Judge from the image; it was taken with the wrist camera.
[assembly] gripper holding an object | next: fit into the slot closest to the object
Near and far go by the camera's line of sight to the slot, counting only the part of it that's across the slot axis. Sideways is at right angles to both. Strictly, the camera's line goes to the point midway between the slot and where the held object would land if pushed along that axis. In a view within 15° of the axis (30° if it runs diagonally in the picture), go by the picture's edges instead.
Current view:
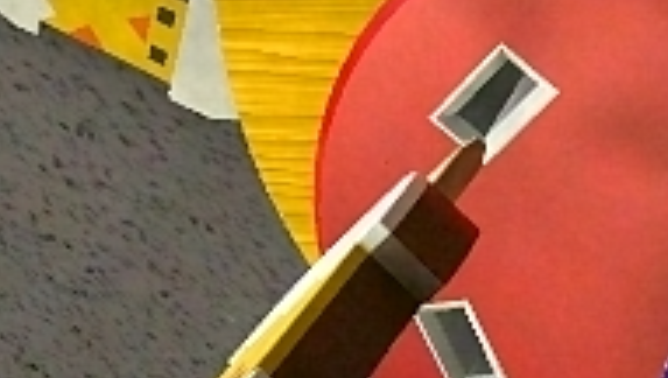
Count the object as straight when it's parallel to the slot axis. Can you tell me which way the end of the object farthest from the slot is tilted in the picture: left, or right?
Left

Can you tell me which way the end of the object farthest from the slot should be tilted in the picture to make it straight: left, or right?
Right

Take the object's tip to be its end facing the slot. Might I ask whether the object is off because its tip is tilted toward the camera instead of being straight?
No

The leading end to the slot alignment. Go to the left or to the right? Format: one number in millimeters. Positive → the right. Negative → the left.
0

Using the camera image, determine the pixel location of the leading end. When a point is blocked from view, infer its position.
(461, 160)

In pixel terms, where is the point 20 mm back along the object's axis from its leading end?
(379, 265)

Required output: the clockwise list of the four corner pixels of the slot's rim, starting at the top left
(503, 55), (545, 91), (482, 153), (441, 118)

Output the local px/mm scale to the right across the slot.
9.3

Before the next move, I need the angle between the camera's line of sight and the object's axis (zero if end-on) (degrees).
38

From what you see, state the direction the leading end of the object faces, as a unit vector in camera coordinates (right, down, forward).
[0.42, -0.46, 0.78]

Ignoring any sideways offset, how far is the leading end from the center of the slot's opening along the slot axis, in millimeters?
11 mm

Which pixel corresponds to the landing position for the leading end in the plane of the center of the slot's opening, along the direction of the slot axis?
(496, 105)

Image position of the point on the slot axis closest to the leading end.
(458, 159)
